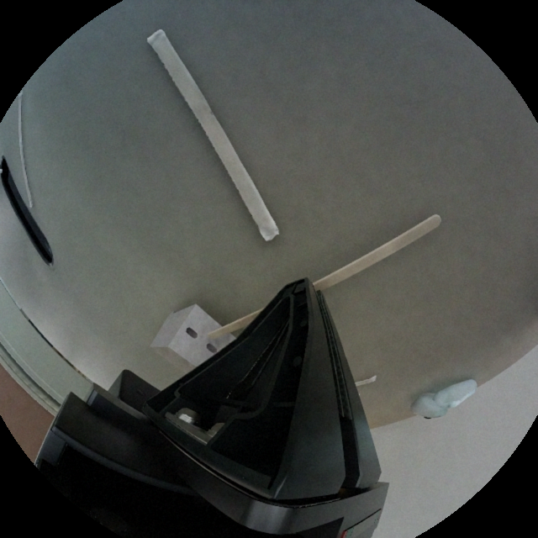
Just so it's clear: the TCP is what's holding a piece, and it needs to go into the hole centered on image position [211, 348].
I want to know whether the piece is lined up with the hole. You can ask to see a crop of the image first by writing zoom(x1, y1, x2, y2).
zoom(170, 280, 270, 380)
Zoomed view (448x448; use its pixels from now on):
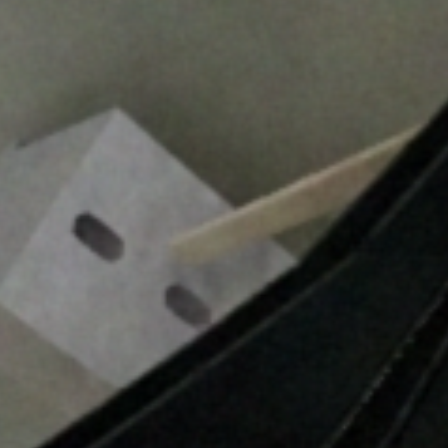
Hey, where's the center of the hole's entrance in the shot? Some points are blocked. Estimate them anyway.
(188, 306)
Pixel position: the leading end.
(175, 255)
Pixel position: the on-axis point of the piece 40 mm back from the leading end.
(377, 166)
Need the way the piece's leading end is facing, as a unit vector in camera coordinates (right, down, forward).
[-0.77, 0.46, 0.45]
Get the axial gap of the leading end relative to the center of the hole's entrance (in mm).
4.2 mm
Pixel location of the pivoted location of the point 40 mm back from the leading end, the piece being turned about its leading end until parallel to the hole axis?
(354, 229)
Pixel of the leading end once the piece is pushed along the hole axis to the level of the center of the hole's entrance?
(161, 257)
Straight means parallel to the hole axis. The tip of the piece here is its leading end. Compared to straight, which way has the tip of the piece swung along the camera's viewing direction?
Toward the camera
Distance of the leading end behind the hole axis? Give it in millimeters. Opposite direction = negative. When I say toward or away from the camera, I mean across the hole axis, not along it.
-3.5
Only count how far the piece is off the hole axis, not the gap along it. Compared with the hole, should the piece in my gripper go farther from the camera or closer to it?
It should go farther from the camera.
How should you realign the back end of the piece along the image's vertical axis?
Tilt it down
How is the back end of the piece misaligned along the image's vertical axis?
Tilted up
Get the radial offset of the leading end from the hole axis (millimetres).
8.4 mm
